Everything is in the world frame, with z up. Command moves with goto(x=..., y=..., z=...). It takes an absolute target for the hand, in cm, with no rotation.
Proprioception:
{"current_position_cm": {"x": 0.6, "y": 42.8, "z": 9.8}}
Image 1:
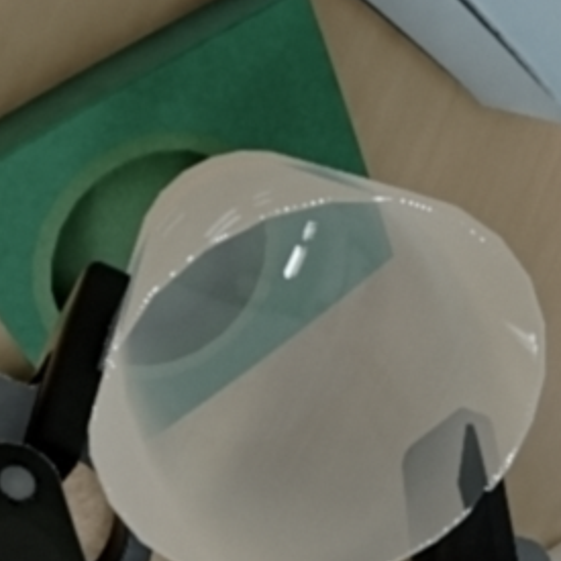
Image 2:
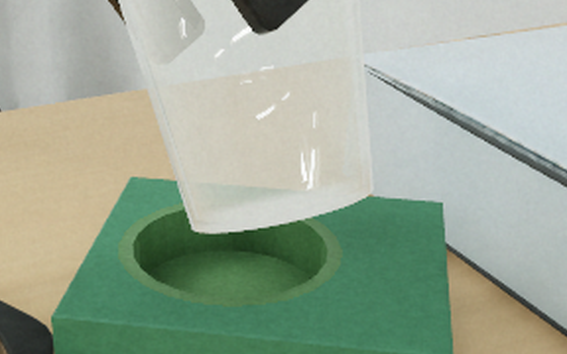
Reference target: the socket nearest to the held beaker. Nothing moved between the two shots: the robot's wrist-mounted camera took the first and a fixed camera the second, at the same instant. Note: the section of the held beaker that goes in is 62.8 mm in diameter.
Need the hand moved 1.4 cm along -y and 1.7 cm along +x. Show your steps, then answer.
Now at {"x": 0.6, "y": 42.8, "z": 9.8}
Move by {"x": 1.7, "y": -1.4, "z": 0.0}
x: 0.6 + 1.7 = 2.3
y: 42.8 - 1.4 = 41.4
z: 9.8 + 0.0 = 9.8
Answer: goto(x=2.3, y=41.4, z=9.8)

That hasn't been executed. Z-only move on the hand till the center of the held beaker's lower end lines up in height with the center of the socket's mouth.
goto(x=0.6, y=42.8, z=8.0)
